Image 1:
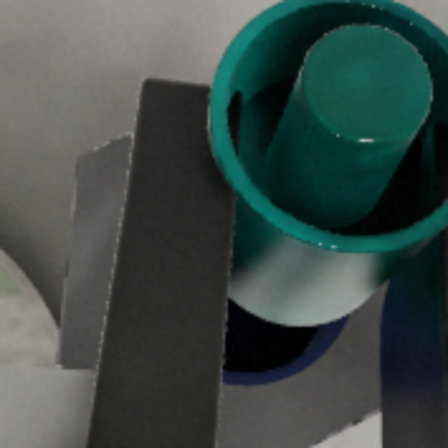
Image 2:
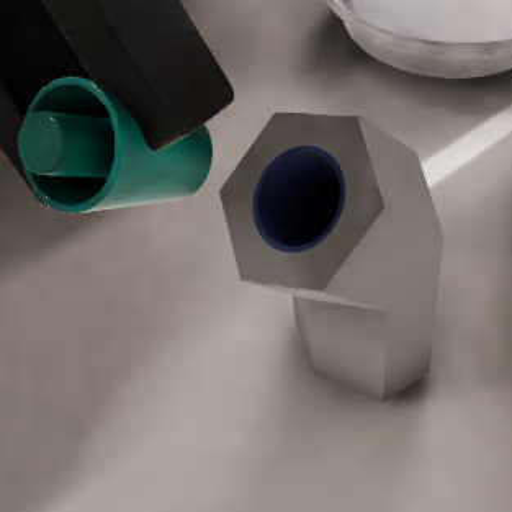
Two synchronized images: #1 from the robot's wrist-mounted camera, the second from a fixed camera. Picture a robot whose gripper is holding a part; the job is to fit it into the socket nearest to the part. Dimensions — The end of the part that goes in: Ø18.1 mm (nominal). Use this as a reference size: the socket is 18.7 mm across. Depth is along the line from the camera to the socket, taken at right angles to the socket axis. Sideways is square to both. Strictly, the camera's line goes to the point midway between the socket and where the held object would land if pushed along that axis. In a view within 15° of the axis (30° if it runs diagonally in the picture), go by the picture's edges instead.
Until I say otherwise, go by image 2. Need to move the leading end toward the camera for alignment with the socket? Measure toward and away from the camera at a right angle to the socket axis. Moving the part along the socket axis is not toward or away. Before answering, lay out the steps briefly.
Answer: Leading end at [175, 153], socket at [297, 198]
Gap along the axis ≈ 32.8 mm
Pushed straight in, it lands at [289, 201]
Its miss has a component of 6.5 px away from the camera
Scale that way ≈ 4.18 px/mm
Offset = 6.5 / 4.18 = 1.6 mm
Answer: Yes

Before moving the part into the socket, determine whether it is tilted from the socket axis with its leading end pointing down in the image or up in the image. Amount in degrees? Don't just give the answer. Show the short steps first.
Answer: Leading end at [175, 153]
20 mm back along its center line: [83, 146]
If it were straight, that would be at [82, 113]
The difference has a component of 29.5 px down in the image
At about 6.99 px/mm, that's 29.5 / 6.99 = 4.2 mm
Its tail end leans asin(4.2 / 20) = 12° that way, so its leading end points up in the image
Answer: 12° up

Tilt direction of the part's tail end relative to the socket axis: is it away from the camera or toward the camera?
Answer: Toward

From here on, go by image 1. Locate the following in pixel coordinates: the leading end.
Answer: [295, 232]

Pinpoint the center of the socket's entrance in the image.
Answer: [246, 272]

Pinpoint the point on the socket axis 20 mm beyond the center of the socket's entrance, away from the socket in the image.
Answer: [260, 246]

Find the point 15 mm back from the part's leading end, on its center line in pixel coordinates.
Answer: [330, 159]

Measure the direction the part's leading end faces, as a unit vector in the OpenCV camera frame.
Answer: [-0.16, 0.48, 0.86]

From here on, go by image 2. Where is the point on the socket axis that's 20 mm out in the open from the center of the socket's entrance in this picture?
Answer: [233, 170]

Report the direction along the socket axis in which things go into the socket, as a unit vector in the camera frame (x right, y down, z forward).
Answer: [0.44, 0.18, 0.88]

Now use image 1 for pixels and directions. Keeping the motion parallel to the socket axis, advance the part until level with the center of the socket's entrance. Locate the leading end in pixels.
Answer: [266, 276]

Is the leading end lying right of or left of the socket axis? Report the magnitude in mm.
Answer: 1.9 mm right

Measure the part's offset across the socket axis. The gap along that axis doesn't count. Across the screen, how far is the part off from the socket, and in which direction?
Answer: 1.9 mm to the right

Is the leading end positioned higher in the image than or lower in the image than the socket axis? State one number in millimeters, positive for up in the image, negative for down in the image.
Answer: -0.4

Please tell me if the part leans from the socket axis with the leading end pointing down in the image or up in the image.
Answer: Down

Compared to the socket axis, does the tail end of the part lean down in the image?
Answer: No
